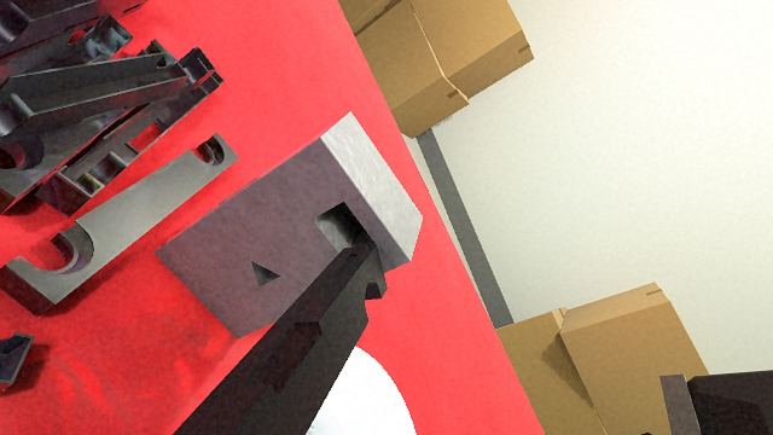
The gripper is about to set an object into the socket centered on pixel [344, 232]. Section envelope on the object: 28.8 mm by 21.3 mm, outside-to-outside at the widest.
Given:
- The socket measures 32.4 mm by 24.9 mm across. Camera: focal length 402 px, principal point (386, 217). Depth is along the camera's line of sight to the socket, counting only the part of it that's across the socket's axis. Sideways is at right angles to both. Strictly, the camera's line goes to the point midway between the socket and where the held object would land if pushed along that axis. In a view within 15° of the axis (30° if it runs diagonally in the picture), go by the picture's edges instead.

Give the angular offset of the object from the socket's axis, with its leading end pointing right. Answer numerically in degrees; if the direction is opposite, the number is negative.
7
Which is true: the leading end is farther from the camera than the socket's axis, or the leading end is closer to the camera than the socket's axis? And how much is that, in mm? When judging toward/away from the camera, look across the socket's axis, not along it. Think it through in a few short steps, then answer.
Leading end at (365, 268), socket at (344, 232)
Gap along the axis ≈ 4.8 mm
Pushed straight in, it lands at (367, 263)
Its miss has a component of 17.3 px farther from the camera
Scale that way ≈ 1.34 px/mm
Offset = 17.3 / 1.34 = 12.9 mm
So: Farther, 12.9 mm
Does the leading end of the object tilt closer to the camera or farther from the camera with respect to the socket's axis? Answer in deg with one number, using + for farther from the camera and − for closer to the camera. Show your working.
Leading end at (365, 268)
50 mm back along its center line: (332, 314)
If it were straight, that would be at (340, 326)
The difference has a component of 6.4 px closer to the camera
At about 1.44 px/mm, that's 6.4 / 1.44 = 4.4 mm
Its back end leans asin(4.4 / 50) = 5° that way, so its leading end points farther from the camera
So: 5
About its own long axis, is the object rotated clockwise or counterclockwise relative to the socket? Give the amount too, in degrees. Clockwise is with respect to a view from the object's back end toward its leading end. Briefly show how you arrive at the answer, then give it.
Across its leading end, its midline runs from (360, 246) to (371, 289)
Matched to the socket, that would run from (353, 248) to (378, 287)
So it's rolled about 19° clockwise
So: Clockwise, 19°
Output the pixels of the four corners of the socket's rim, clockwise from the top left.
(312, 219), (343, 201), (376, 244), (344, 260)
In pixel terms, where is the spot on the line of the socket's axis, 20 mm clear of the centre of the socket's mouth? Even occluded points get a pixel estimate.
(333, 250)
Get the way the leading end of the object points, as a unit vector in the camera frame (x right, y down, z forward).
[0.28, -0.34, 0.90]
